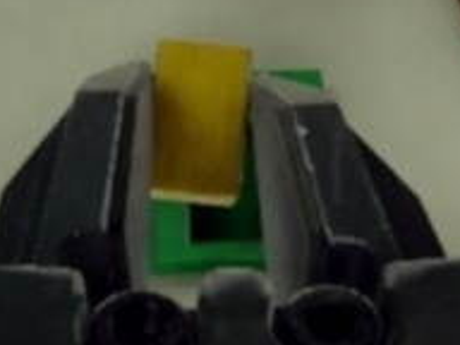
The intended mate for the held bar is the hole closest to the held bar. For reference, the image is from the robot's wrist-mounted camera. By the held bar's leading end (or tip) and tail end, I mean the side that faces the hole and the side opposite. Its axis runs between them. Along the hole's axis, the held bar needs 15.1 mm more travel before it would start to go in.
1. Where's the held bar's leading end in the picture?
(197, 131)

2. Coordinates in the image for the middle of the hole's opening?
(227, 175)

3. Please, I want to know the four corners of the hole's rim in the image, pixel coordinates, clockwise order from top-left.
(183, 110), (267, 108), (273, 241), (186, 244)

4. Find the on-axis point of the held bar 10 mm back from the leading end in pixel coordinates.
(197, 121)

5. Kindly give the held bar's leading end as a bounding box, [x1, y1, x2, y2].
[146, 59, 247, 206]

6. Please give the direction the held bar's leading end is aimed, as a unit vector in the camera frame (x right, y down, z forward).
[-0.03, 0.27, 0.96]

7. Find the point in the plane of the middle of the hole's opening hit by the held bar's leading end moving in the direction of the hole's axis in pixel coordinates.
(199, 142)

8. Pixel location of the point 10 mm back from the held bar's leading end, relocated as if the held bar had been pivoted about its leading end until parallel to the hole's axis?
(196, 121)

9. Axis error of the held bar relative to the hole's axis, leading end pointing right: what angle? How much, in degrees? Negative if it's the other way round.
-0.9

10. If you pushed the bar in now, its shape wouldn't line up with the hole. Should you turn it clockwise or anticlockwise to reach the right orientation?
Turn it anticlockwise.

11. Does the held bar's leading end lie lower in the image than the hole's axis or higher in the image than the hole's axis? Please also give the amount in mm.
6.8 mm higher

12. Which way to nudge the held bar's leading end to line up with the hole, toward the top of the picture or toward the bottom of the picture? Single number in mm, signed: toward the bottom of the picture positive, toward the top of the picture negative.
6.8
